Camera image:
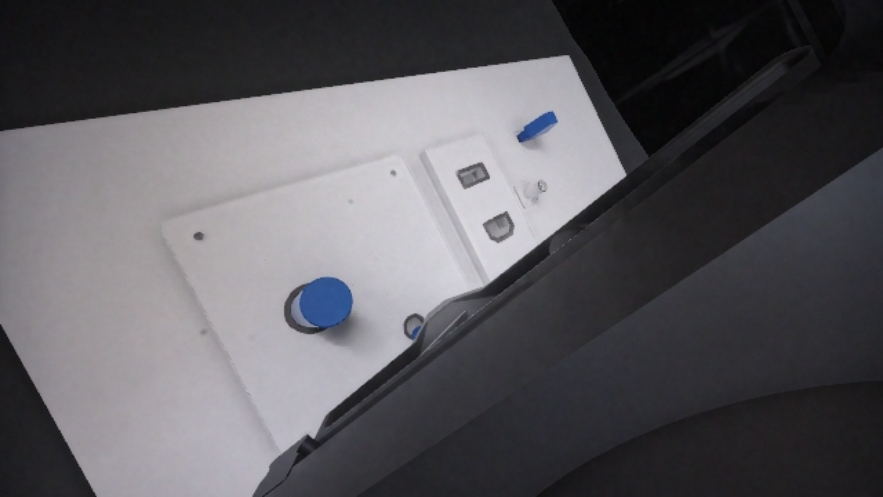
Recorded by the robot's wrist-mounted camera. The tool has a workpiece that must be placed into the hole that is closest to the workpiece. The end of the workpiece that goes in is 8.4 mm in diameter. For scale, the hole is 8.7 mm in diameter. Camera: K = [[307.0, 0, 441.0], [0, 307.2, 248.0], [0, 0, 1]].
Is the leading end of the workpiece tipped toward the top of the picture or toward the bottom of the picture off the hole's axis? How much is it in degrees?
Can't tell exactly from this view: probably between 27° up and 21° down. A closer look or another angle would help.
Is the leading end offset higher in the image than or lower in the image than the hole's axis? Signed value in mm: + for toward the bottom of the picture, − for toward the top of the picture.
4.1
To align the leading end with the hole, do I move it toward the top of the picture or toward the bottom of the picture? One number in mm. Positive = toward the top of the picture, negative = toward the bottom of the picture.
4.1
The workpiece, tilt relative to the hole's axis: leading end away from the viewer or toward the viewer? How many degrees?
Unclear from this view: probably between 35° toward and 13° away. A closer look or another angle would help.
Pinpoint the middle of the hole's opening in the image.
[415, 326]
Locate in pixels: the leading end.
[418, 335]
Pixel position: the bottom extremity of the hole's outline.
[414, 336]
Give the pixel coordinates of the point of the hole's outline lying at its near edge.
[406, 326]
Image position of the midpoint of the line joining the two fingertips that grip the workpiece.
[449, 317]
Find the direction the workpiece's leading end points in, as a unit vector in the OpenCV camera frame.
[-0.60, 0.38, 0.70]
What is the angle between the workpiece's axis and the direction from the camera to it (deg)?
35°
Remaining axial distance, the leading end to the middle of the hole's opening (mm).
5.1 mm
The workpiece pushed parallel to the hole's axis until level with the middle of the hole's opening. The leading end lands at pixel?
[414, 335]
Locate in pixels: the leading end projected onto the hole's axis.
[419, 327]
